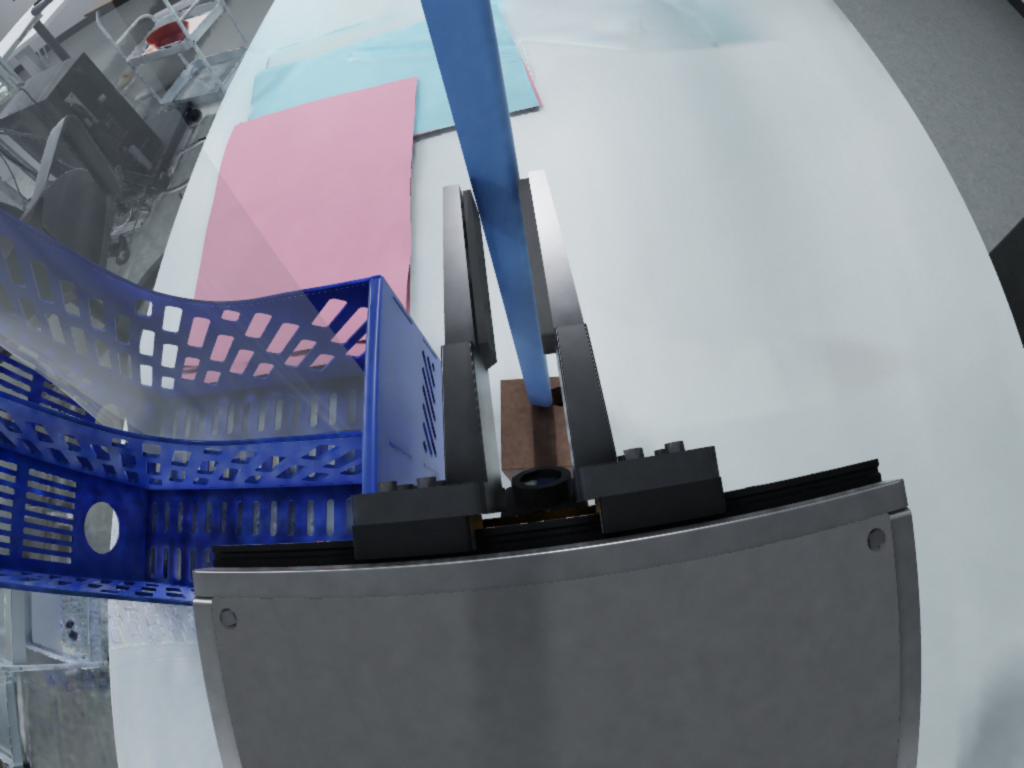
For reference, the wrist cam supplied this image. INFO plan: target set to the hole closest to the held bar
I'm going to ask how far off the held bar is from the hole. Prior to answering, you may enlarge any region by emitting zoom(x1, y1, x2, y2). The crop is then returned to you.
zoom(470, 340, 590, 460)
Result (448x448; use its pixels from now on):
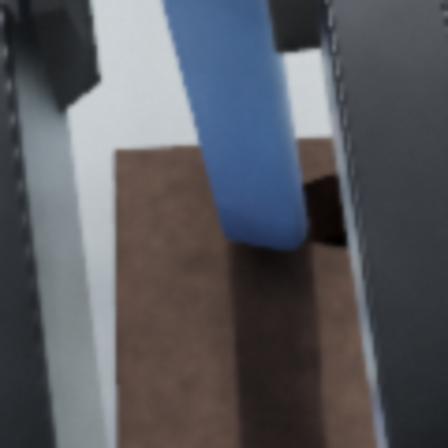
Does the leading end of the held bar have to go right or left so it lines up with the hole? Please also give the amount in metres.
Right, 0.0089 m
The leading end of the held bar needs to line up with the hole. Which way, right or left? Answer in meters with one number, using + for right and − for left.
0.0089
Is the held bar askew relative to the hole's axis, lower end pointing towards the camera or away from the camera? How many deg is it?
0°
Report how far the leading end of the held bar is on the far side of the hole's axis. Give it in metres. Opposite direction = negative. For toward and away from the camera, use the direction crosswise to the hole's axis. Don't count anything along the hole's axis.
-0.0015
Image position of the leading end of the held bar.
(265, 227)
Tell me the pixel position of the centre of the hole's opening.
(321, 211)
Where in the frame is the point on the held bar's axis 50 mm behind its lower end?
(241, 103)
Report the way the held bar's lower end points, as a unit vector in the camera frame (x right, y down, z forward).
[0.12, 0.35, 0.93]
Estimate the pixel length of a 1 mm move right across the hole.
6.5
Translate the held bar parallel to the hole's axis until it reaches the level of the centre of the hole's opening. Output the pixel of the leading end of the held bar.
(267, 232)
